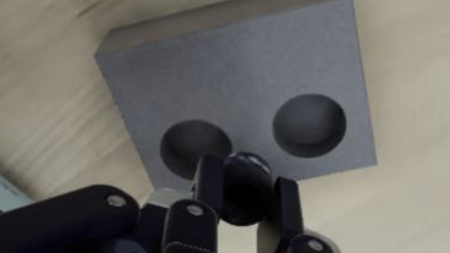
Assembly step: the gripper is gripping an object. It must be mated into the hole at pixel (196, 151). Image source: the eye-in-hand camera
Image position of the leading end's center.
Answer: x=243, y=178
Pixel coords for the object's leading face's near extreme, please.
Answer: x=247, y=151
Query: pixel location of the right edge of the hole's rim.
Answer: x=232, y=155
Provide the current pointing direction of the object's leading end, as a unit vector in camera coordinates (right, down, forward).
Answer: [-0.03, -0.45, 0.89]
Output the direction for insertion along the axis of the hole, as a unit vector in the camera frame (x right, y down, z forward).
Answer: [-0.02, -0.59, 0.81]
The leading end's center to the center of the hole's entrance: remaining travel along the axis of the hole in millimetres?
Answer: 13.2 mm
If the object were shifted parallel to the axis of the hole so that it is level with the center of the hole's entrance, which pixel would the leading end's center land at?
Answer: x=244, y=158
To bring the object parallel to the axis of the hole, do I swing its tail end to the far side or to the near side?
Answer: far side
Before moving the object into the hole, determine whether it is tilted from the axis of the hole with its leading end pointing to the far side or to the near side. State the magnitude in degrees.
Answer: 9° to the far side
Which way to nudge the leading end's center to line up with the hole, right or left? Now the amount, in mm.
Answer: 17.4 mm left
